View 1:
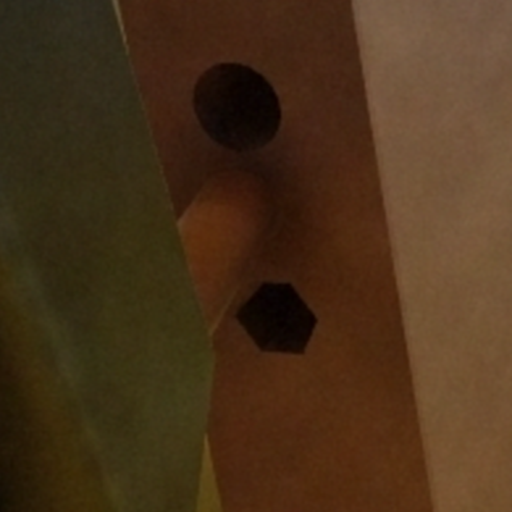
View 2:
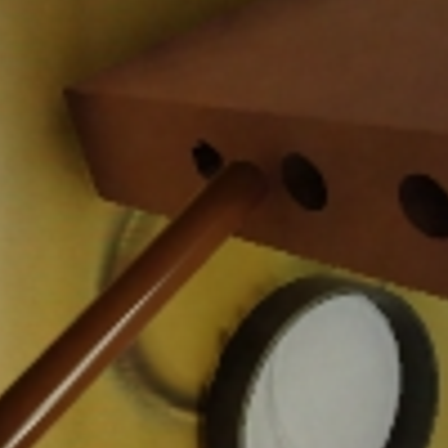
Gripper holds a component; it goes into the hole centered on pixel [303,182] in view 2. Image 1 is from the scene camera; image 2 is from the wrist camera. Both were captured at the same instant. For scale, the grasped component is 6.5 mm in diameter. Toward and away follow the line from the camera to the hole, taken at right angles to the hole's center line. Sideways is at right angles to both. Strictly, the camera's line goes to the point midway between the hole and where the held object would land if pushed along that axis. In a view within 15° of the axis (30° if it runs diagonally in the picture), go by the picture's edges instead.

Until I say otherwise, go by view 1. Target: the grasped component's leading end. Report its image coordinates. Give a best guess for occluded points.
x=239, y=204

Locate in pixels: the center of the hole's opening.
x=236, y=107

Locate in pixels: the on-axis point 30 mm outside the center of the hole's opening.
x=56, y=275

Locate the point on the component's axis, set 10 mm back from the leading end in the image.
x=213, y=246

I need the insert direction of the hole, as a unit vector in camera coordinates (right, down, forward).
[0.46, -0.42, 0.79]

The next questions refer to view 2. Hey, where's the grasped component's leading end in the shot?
x=251, y=175

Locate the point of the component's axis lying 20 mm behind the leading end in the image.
x=151, y=280

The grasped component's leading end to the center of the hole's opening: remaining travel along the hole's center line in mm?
2 mm

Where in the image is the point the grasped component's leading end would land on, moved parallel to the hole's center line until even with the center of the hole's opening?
x=260, y=170

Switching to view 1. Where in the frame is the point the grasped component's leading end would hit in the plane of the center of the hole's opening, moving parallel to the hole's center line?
x=247, y=197

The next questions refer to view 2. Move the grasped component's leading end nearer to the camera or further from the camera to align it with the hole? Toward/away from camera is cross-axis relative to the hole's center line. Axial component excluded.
nearer

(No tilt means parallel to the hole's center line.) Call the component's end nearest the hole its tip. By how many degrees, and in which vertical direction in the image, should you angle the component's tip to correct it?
15° down

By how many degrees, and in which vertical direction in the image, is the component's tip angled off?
15° up
